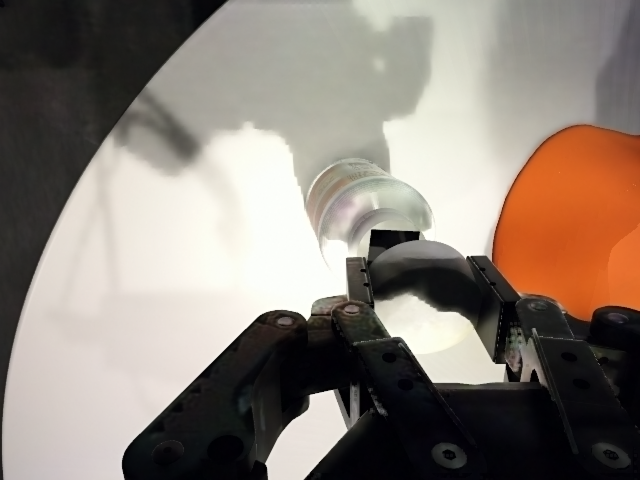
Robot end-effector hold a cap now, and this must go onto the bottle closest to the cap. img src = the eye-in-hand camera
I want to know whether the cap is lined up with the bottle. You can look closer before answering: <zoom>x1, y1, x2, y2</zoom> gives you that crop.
<zoom>310, 170, 510, 370</zoom>
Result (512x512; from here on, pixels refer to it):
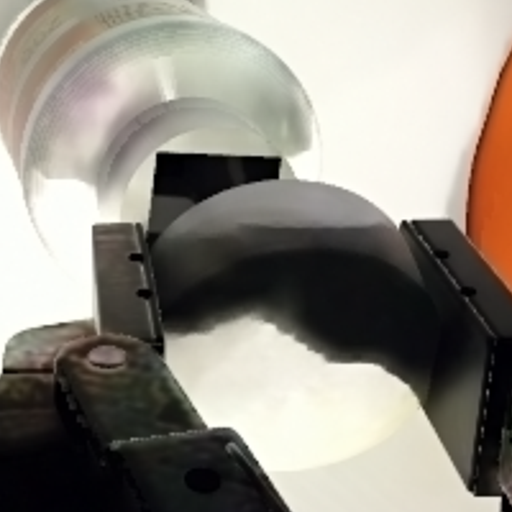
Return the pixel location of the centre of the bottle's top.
(211,216)
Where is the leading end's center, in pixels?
(273,295)
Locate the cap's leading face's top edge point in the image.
(289,179)
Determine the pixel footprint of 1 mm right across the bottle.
5.9
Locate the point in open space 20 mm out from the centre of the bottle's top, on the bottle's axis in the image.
(248,262)
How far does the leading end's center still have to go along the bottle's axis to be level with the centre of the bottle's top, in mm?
29.0 mm
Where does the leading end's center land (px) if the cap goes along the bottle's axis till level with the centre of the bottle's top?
(216,224)
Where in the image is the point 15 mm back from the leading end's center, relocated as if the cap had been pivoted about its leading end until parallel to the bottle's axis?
(310,341)
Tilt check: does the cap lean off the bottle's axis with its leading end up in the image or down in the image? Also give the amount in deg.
up, 15 degrees
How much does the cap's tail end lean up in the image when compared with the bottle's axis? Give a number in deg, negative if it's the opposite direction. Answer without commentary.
-15
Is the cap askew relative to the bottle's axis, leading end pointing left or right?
right
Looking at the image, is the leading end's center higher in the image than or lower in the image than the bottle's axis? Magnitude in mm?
lower, 1.4 mm
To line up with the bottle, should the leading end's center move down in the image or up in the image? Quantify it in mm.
up, 1.4 mm
